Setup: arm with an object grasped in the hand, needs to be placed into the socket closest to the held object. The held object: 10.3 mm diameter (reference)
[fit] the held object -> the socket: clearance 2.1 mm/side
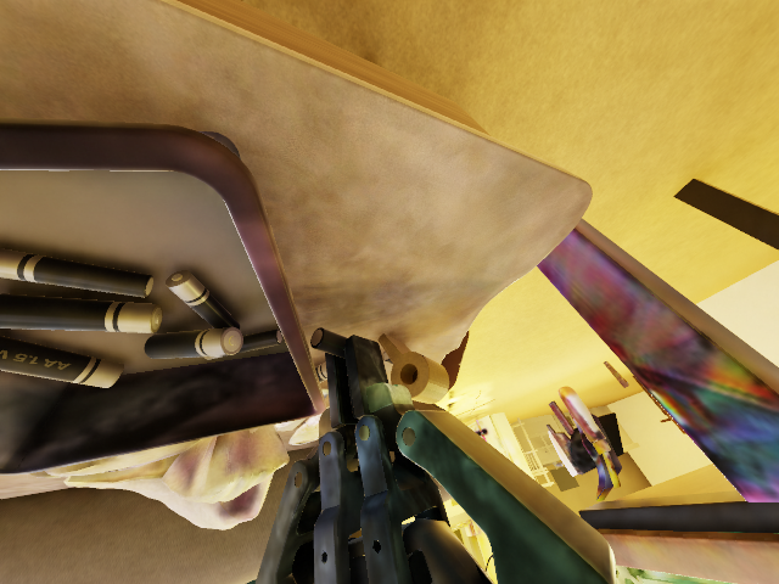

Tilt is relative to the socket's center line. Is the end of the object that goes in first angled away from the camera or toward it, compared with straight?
toward
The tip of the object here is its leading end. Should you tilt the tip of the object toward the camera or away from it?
away
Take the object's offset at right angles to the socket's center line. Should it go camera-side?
No.
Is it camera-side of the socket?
Yes.
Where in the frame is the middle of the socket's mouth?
(408, 374)
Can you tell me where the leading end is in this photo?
(379, 360)
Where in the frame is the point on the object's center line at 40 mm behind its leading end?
(324, 340)
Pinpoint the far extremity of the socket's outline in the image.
(400, 371)
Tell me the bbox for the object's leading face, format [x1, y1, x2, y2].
[372, 351, 385, 369]
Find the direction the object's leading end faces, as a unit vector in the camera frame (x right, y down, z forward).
[0.63, 0.42, 0.66]
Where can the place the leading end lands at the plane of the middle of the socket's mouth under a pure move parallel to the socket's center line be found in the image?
(413, 373)
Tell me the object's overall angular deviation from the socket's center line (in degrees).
3.2°
